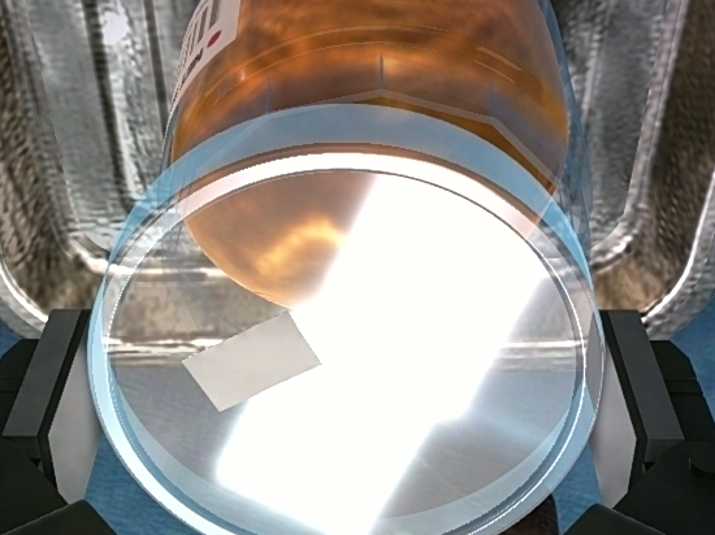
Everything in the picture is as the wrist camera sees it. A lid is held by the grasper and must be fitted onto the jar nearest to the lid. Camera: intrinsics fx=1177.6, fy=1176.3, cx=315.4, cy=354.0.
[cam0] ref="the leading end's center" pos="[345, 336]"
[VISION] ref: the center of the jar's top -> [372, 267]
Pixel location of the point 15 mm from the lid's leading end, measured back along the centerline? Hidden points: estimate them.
[343, 386]
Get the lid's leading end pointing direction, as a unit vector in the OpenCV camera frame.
[0.04, -0.55, 0.83]
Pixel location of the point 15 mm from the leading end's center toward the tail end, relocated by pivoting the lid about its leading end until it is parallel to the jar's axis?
[344, 401]
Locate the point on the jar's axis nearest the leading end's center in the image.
[373, 349]
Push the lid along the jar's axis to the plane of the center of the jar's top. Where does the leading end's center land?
[346, 254]
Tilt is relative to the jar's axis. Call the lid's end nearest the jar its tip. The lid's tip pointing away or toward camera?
away
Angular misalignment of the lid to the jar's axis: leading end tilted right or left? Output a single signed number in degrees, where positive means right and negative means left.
+1
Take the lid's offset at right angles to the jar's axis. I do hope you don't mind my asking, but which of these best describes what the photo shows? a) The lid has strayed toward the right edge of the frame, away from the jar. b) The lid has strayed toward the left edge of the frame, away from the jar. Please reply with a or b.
b
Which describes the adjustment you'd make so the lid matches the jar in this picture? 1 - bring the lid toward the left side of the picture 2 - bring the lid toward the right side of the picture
2
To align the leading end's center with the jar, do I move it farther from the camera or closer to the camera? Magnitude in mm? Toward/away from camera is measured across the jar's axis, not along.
farther, 3.4 mm
